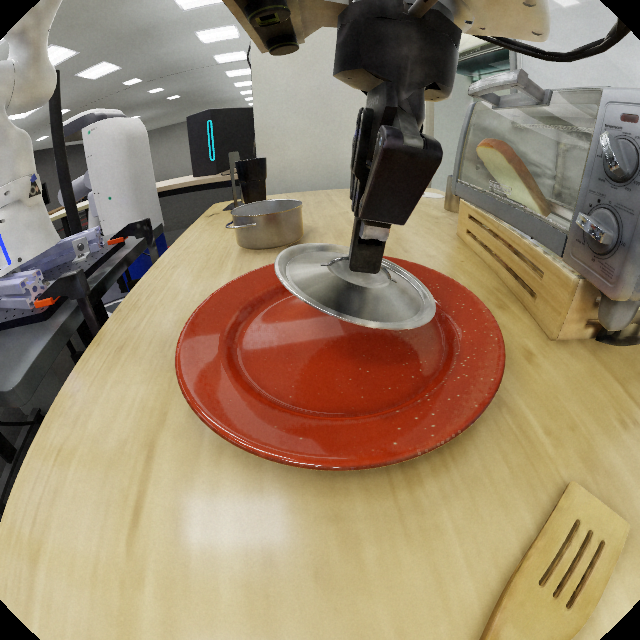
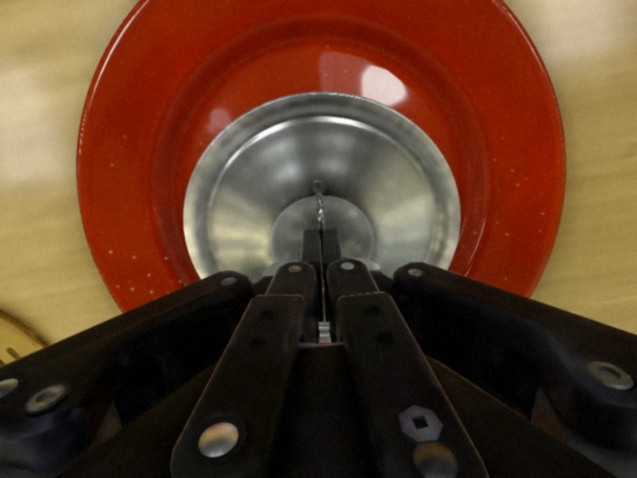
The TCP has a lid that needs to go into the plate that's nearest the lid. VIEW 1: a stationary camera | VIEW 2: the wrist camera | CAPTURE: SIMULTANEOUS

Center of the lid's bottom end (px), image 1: (356, 282)
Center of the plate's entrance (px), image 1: (339, 312)
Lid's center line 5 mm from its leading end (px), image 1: (358, 276)
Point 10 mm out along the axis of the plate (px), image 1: (338, 301)
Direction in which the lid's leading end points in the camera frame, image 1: [-0.23, 0.80, 0.55]
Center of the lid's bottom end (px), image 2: (321, 235)
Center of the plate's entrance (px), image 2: (320, 202)
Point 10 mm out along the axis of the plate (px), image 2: (320, 203)
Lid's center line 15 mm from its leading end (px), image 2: (321, 251)
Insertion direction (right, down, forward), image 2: [0.01, -0.19, 0.98]
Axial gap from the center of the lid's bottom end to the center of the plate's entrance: 25.3 mm
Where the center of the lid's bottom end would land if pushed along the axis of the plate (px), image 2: (321, 226)
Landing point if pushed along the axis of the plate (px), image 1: (355, 311)
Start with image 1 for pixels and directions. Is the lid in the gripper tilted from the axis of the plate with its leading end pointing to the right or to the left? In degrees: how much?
16 deg left
